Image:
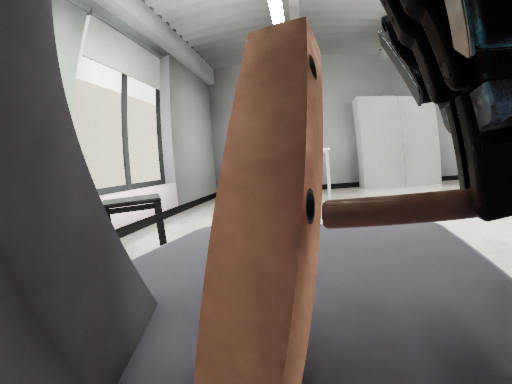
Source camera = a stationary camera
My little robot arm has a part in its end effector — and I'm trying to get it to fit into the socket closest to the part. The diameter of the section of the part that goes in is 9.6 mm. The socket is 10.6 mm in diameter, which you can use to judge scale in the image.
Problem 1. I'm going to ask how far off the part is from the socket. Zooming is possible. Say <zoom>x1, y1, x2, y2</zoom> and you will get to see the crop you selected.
<zoom>270, 120, 430, 280</zoom>
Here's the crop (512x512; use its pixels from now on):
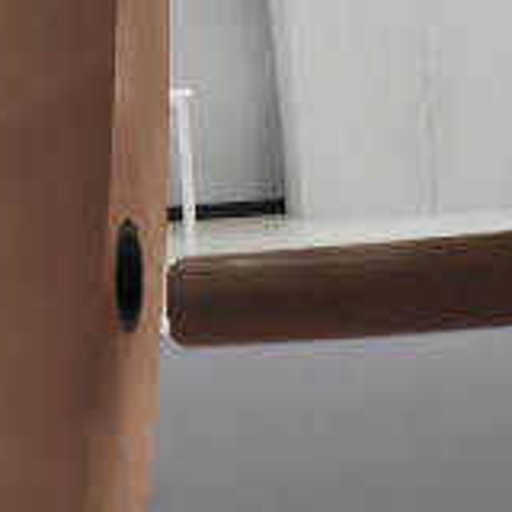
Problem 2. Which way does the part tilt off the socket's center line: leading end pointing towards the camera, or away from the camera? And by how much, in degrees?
3° towards
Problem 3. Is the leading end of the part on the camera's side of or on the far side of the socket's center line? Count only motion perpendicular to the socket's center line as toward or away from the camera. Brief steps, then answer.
Leading end at [172, 303], socket at [129, 276]
Gap along the axis ≈ 5.7 mm
Pushed straight in, it lands at [119, 303]
Its miss has a component of 10.0 px towards the camera
Scale that way ≈ 2.49 px/mm
Offset = 10.0 / 2.49 = 4.0 mm
Final answer: camera's side
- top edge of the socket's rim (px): [129, 228]
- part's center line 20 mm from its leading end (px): [364, 290]
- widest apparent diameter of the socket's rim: 95 px
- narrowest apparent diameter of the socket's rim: 25 px
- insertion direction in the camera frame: [-0.88, 0.03, 0.47]
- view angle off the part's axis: 80°
